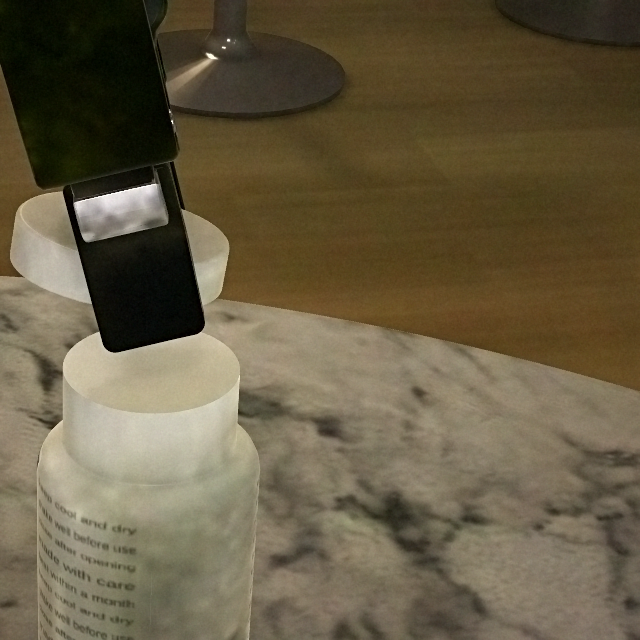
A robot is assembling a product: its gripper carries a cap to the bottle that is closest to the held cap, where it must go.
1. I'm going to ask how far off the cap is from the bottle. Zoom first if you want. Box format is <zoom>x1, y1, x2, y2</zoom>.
<zoom>0, 160, 370, 530</zoom>
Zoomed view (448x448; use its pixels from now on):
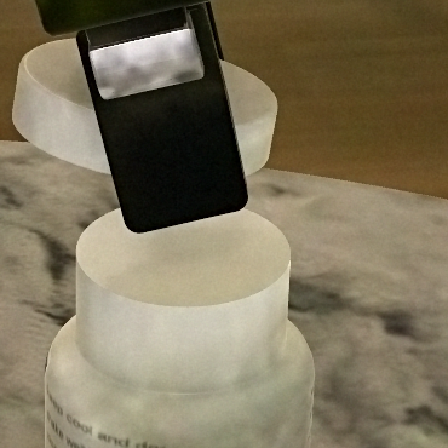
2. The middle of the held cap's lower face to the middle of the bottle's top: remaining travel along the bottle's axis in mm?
27.8 mm
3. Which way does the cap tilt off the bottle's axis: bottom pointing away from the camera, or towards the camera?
towards
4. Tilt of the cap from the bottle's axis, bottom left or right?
left
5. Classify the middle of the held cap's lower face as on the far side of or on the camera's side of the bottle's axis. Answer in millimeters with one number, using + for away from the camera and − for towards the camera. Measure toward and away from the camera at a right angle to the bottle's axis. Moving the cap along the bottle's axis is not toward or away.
-6.5
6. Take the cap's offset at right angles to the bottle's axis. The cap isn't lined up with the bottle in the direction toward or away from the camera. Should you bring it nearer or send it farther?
Farther
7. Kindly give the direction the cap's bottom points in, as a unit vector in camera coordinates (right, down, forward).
[-0.19, 0.92, 0.35]
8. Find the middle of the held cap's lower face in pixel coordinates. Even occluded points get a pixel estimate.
[141, 134]
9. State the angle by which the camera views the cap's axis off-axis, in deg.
70°
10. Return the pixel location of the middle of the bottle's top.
[183, 249]
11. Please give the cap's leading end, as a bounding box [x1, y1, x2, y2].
[11, 88, 268, 185]
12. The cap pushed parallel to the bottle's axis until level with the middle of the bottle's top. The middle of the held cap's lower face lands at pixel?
[139, 266]
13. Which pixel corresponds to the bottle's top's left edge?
[75, 247]
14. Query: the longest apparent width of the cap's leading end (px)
259 px
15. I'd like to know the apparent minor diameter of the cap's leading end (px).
88 px
